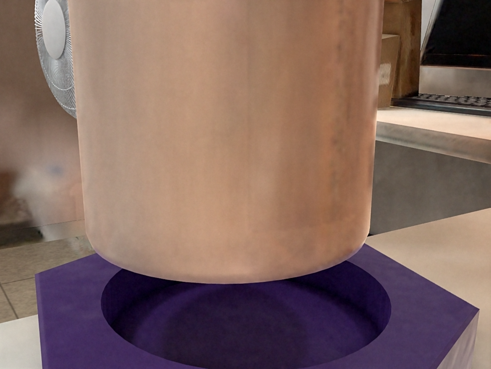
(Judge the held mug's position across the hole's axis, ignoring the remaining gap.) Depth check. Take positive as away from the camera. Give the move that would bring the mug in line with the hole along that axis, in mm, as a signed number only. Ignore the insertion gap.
-3.0

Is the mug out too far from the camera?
Yes

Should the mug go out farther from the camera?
No

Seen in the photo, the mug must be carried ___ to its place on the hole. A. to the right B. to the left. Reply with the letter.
A
